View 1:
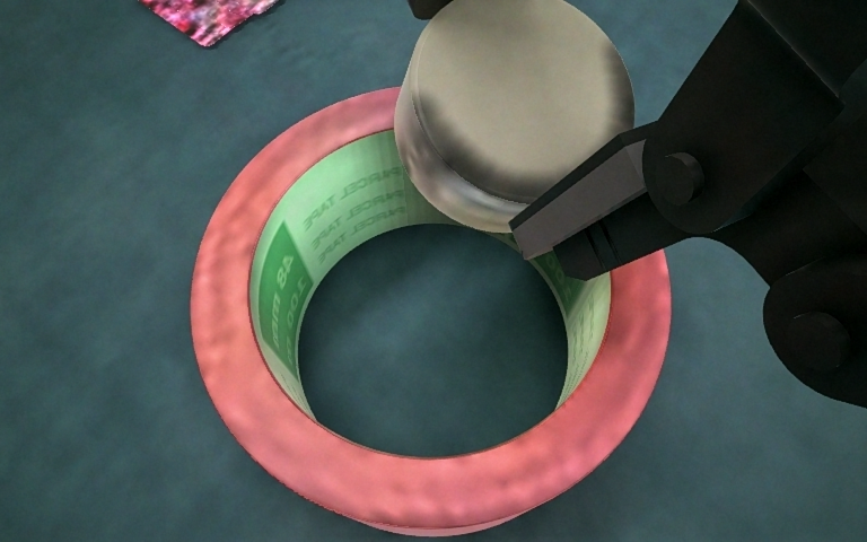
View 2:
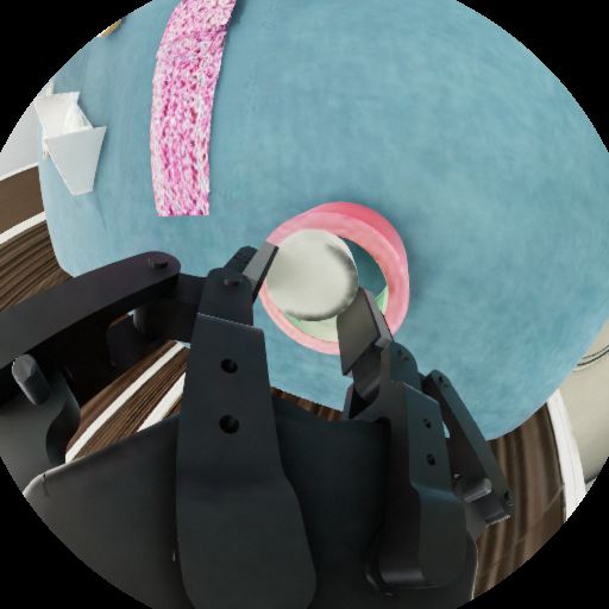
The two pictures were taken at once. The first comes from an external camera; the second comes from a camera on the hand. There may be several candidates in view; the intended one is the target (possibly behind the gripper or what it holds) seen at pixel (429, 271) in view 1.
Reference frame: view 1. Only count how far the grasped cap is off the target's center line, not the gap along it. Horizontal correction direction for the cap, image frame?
left
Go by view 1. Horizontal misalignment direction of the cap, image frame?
right
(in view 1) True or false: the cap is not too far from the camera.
False
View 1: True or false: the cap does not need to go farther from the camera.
True
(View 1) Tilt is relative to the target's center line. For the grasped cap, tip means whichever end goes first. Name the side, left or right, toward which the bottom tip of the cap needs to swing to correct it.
right
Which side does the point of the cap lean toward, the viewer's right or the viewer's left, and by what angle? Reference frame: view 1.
The viewer's left, 13.8°
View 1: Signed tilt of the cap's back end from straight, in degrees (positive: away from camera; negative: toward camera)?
-10.8°
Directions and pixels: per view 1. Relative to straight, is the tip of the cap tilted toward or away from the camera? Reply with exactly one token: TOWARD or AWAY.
AWAY
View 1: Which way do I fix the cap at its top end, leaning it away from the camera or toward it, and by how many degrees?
Away from the camera, 10.8°
